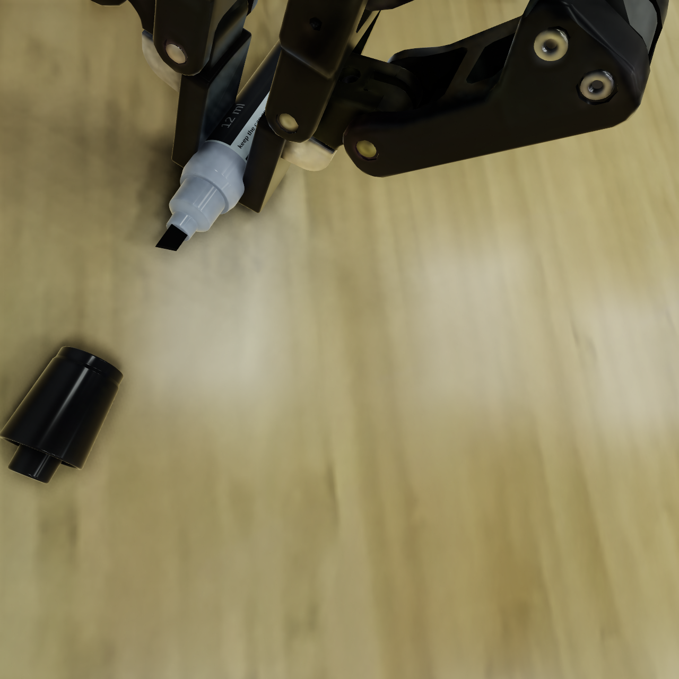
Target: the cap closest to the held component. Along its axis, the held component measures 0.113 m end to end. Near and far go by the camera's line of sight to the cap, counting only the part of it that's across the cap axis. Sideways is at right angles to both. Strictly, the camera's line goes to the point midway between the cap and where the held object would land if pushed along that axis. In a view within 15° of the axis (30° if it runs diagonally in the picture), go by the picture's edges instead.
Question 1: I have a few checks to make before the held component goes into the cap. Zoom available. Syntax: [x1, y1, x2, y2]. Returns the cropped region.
[0, 160, 330, 490]
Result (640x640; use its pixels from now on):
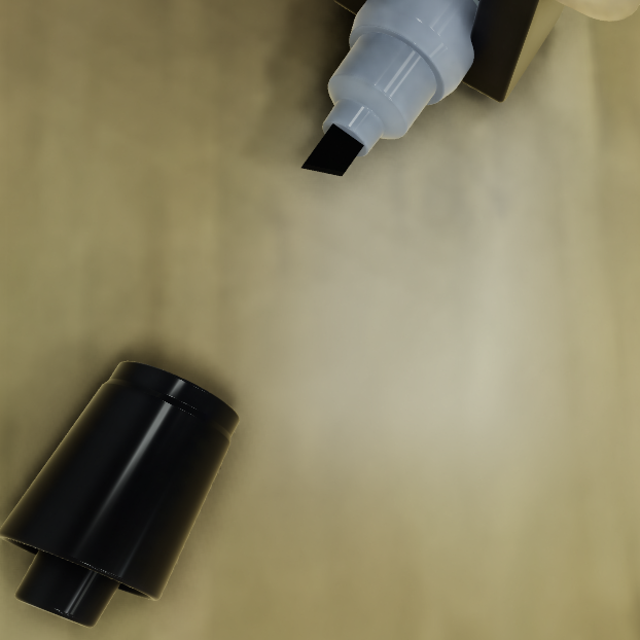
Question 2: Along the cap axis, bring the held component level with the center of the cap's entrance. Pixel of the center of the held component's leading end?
[187, 390]
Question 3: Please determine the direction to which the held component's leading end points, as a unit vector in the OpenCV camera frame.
[-0.39, 0.81, -0.44]
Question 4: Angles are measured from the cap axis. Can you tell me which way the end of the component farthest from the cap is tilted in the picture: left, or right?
Right
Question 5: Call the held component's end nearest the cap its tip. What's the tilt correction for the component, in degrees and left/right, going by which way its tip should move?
5° right
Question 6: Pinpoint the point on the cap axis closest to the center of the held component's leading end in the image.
[304, 177]
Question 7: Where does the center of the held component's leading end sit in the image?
[312, 172]
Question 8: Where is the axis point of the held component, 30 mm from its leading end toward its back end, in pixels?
[423, 17]
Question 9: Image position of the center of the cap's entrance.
[181, 391]
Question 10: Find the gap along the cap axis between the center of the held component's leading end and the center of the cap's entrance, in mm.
32.6 mm
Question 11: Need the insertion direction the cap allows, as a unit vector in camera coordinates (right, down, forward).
[-0.33, 0.86, -0.40]
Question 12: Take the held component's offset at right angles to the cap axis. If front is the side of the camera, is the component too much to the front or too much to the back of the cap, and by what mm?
Too much to the front, 2.5 mm.
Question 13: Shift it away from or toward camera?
Away
